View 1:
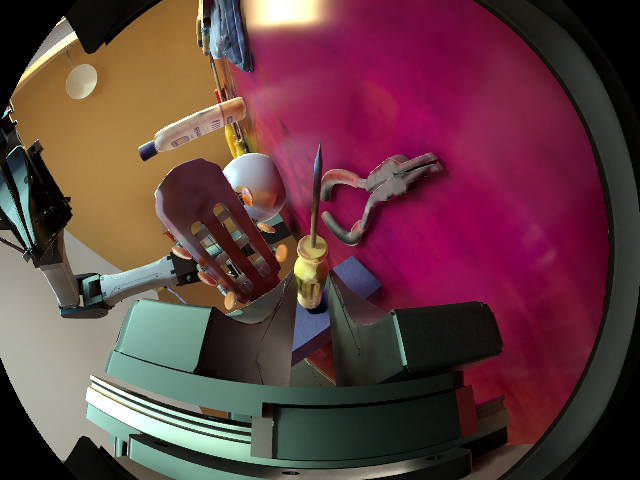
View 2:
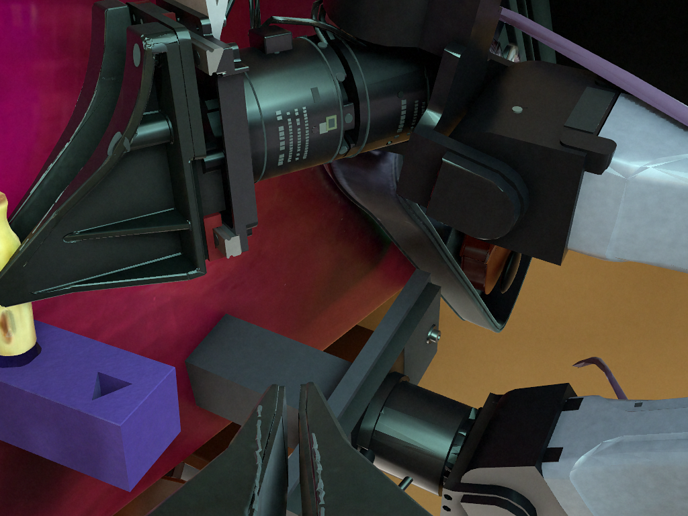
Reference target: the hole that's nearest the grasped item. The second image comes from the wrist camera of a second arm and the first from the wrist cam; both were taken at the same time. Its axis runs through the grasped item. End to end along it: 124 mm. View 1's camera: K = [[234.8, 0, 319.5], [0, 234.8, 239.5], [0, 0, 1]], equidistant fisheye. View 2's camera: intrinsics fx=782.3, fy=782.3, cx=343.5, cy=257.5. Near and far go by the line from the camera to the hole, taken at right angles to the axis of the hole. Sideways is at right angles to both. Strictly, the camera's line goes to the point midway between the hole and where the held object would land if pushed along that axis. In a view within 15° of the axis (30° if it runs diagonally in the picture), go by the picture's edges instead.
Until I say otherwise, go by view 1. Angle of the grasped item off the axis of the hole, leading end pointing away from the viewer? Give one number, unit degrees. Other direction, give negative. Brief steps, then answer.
If it were straight, the grasped item would be seen about 26° from end-on
It's seen about 23° from end-on
Its rear end leans 26 - 23 = 3° toward the viewer, so its leading end points away from the viewer
=> 3
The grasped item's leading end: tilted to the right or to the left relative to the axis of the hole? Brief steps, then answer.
Leading end at (309,298)
50 mm back along its center line: (311,263)
If it were straight, that would be at (299,261)
The difference has a component of 11.5 px to the right
At about 1.78 px/mm, that's 11.5 / 1.78 = 6.5 mm
Its rear end leans asin(6.5 / 50) = 7° that way, so its leading end points to the left
=> Left
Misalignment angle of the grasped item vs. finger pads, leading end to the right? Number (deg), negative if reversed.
-3
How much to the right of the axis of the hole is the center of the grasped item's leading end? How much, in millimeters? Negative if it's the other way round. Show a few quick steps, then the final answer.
Leading end at (309,298), hole at (316,302)
Gap along the axis ≈ 6.7 mm
Pushed straight in, it lands at (310,302)
Its miss has a component of 6.0 px to the left
Scale that way ≈ 1.31 px/mm
Offset = 6.0 / 1.31 = 4.6 mm
=> -4.6
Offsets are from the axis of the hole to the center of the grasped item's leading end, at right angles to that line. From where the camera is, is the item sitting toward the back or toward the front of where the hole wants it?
back
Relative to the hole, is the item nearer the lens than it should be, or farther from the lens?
Farther
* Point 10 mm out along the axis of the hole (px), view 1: (315,296)
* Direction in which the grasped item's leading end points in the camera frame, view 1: [-0.06, 0.61, 0.79]
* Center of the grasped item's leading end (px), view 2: (14,346)
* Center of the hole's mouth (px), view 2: (15,352)
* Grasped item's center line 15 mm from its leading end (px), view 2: (8,315)
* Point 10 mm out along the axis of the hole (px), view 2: (11,333)
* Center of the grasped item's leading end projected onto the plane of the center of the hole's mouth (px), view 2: (17,358)
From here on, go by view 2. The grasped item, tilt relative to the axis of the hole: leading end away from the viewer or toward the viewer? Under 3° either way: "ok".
Toward
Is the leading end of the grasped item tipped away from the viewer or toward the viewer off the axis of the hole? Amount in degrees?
Toward, 8°
